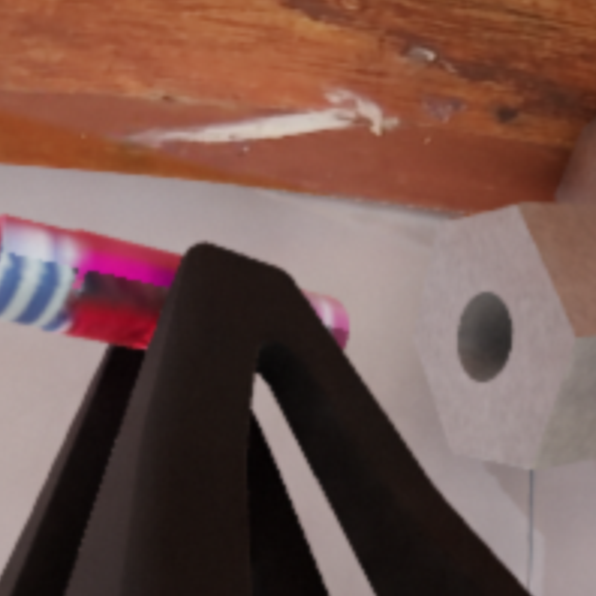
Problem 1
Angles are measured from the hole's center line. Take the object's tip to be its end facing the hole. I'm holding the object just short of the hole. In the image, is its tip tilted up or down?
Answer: Down

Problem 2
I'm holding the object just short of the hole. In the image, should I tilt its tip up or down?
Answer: Up

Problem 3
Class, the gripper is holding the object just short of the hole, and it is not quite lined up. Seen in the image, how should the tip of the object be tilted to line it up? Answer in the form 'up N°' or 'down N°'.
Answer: up 12.5°

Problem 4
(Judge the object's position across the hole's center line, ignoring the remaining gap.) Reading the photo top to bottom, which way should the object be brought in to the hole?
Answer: Toward the bottom

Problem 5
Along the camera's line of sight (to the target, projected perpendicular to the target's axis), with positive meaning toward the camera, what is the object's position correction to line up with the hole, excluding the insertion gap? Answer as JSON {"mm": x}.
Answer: {"mm": -2.9}

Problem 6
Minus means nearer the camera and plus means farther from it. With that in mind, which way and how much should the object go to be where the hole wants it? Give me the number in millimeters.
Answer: +2.9 mm

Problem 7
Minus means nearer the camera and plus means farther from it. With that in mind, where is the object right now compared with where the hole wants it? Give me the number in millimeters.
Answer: -2.9 mm

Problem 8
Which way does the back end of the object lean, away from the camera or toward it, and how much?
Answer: Toward the camera, 18.4 degrees.

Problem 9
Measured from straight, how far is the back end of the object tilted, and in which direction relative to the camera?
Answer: 18.4°, toward the camera

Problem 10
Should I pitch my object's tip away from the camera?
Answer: No.
